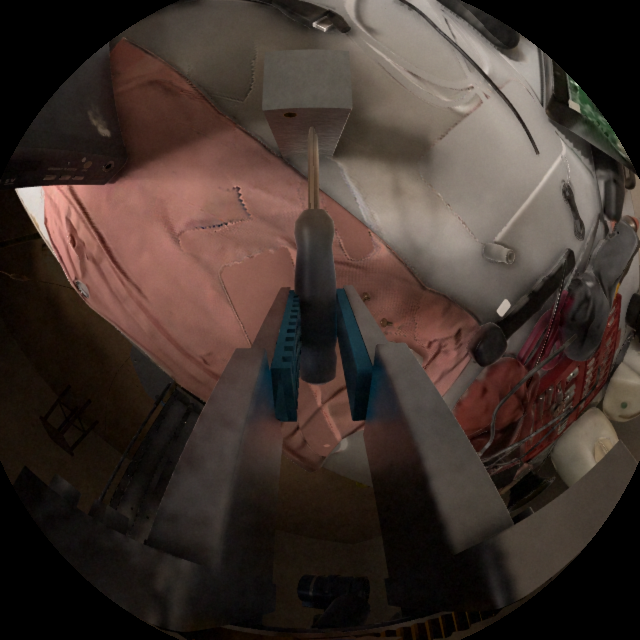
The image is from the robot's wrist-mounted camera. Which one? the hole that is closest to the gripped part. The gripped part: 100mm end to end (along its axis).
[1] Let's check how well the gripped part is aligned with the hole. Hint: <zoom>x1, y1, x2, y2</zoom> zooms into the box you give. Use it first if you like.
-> <zoom>260, 100, 360, 200</zoom>
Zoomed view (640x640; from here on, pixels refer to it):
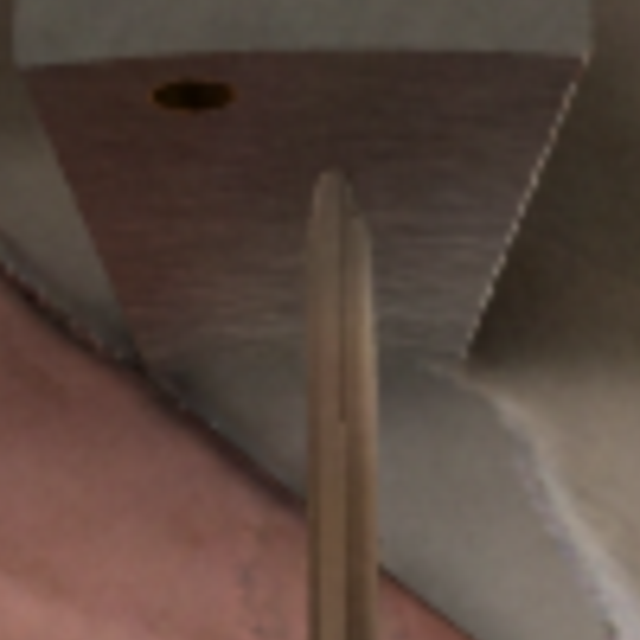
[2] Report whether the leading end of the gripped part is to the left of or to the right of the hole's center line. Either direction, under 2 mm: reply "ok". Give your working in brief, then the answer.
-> Leading end at (335, 171), hole at (193, 96)
Gap along the axis ≈ 2.2 mm
Pushed straight in, it lands at (335, 141)
Its miss has a component of 141.4 px to the right
Scale that way ≈ 17.42 px/mm
Offset = 141.4 / 17.42 = 8.1 mm
Answer: right
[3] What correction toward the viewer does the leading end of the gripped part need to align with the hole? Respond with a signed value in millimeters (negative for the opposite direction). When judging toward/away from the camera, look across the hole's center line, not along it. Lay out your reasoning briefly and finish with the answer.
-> Leading end at (335, 171), hole at (193, 96)
Gap along the axis ≈ 2.2 mm
Pushed straight in, it lands at (335, 141)
Its miss has a component of 48.7 px away from the viewer
Scale that way ≈ 6.37 px/mm
Offset = 48.7 / 6.37 = 7.6 mm
Answer: +7.6
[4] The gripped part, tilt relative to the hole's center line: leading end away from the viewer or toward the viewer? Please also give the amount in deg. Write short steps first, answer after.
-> If it were straight, the gripped part would be seen about 68° from end-on
It's seen about 57° from end-on
Its rear end leans 68 - 57 = 11° toward the viewer, so its leading end points away from the viewer
Answer: 11° away
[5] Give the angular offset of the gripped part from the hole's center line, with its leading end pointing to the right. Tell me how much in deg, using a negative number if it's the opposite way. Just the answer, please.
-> 0
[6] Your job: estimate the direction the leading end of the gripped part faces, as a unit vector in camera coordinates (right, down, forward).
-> [-0.03, -0.97, -0.22]
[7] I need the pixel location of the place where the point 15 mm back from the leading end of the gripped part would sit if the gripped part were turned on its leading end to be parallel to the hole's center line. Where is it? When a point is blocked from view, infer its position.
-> (339, 391)
